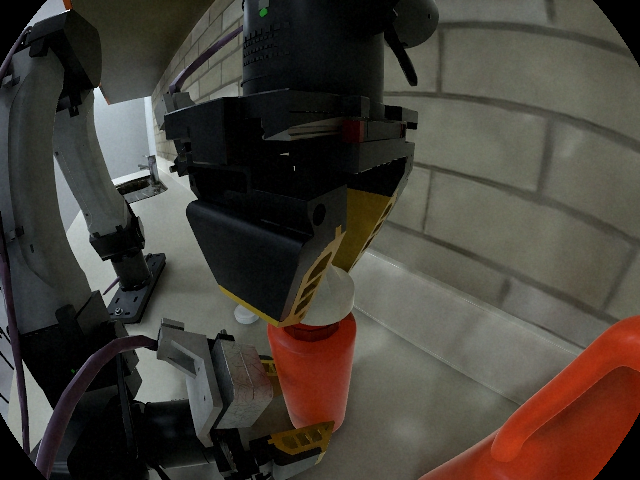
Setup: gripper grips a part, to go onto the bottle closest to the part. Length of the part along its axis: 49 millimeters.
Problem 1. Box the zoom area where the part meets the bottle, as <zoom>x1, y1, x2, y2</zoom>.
<zoom>250, 230, 380, 360</zoom>
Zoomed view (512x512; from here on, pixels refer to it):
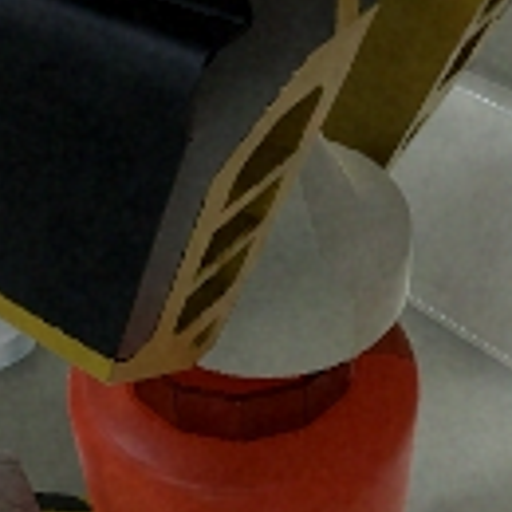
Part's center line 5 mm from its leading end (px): (267, 252)
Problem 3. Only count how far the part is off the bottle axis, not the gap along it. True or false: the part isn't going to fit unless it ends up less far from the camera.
True
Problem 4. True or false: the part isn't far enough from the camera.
False
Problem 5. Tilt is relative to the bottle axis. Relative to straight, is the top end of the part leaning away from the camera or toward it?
It leans 2 degrees toward the camera.
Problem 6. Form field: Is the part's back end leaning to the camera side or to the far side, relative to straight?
The back end leans 2° to the camera side.
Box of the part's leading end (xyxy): [128, 193, 408, 382]
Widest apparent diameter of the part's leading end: 280 px
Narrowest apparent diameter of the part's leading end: 189 px
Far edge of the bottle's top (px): (238, 236)
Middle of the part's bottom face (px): (268, 278)
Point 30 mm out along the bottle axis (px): (231, 136)
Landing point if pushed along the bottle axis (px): (268, 295)
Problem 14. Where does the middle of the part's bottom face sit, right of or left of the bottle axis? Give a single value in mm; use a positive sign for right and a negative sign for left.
4
